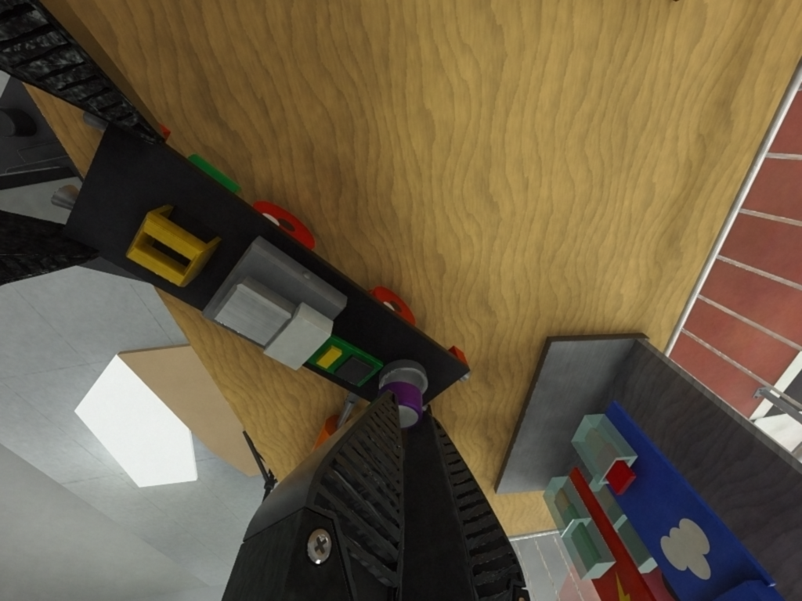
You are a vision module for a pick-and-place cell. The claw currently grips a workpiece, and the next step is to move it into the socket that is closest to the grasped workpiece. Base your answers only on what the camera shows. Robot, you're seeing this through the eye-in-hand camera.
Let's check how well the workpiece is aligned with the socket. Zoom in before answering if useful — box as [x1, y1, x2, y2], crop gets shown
[330, 300, 470, 440]
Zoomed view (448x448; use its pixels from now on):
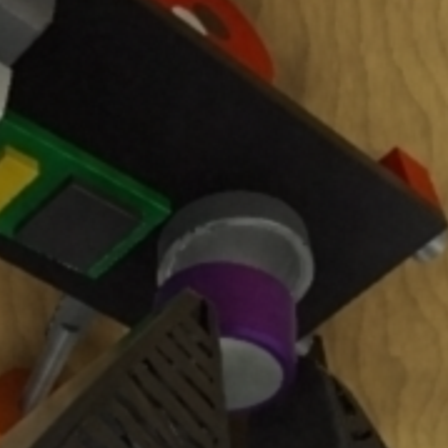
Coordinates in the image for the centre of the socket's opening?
(236, 275)
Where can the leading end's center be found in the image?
(224, 304)
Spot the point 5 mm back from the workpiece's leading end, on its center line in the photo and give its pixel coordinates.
(222, 338)
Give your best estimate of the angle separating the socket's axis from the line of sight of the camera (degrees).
48
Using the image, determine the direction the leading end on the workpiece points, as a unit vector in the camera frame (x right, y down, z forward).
[0.04, -0.58, 0.81]
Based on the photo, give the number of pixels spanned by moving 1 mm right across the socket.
6.8
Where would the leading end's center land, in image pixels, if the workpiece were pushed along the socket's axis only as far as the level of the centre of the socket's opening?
(215, 221)
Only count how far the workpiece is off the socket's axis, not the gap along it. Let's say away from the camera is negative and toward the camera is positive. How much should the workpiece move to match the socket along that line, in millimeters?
-11.4 mm
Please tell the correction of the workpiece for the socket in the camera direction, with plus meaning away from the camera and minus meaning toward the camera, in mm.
+11.4 mm
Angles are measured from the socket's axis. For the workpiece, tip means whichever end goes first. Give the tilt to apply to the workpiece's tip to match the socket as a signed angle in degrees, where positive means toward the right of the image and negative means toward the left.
-8°
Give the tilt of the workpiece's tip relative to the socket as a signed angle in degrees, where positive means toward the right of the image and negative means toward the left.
+8°
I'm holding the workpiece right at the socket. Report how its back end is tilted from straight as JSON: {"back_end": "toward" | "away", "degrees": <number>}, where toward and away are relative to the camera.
{"back_end": "away", "degrees": 4}
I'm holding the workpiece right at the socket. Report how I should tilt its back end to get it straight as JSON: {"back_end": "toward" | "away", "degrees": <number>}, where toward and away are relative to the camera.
{"back_end": "toward", "degrees": 4}
